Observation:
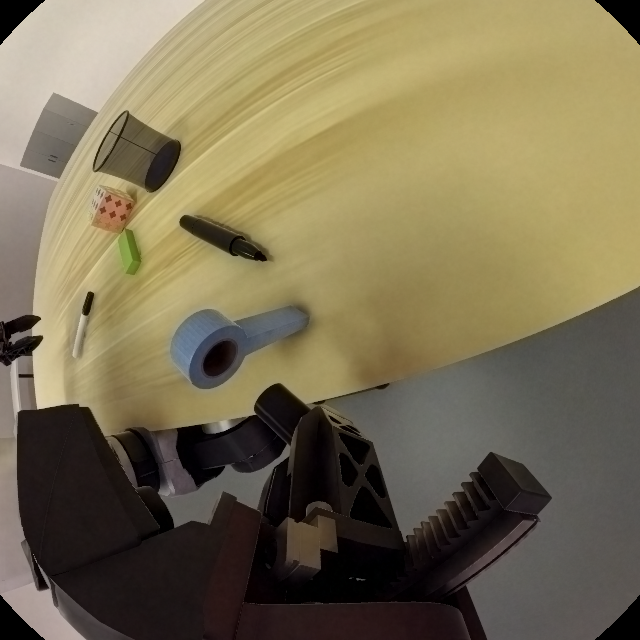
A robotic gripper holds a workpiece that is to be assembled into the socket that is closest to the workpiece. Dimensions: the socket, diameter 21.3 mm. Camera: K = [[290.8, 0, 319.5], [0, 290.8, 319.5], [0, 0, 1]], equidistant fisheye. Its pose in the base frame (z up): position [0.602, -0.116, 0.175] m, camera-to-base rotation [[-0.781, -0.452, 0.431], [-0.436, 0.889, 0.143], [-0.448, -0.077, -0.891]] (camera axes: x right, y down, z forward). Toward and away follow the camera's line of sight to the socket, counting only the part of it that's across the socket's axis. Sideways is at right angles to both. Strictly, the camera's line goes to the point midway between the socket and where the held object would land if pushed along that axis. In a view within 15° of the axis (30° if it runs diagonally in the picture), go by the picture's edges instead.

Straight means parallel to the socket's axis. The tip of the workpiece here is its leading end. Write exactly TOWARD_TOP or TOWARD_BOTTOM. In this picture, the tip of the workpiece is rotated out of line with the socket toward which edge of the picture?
TOWARD_TOP
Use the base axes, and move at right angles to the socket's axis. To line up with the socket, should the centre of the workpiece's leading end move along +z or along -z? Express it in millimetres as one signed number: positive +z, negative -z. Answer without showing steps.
1.7
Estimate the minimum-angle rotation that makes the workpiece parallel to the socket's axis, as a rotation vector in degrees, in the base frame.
[0, -2, 3]
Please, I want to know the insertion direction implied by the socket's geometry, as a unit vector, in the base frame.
[1.00, 0.00, 0.00]
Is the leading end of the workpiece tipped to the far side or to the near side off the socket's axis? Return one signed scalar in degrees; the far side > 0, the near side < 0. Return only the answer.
0
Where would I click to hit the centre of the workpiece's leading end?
[268, 398]
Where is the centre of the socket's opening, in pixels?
[220, 358]
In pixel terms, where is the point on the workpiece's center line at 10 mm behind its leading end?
[283, 412]
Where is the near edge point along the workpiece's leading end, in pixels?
[261, 392]
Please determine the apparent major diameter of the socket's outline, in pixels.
41
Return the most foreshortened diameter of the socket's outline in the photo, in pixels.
25
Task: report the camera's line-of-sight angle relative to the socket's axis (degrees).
53
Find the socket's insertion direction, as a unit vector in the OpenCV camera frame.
[-0.78, -0.45, 0.43]
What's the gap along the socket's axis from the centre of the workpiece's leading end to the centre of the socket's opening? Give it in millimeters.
33.8 mm
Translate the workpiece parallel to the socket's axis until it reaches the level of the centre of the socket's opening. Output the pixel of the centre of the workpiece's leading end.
[222, 359]
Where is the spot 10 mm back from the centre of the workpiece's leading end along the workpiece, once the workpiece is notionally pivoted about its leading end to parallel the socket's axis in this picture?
[284, 411]
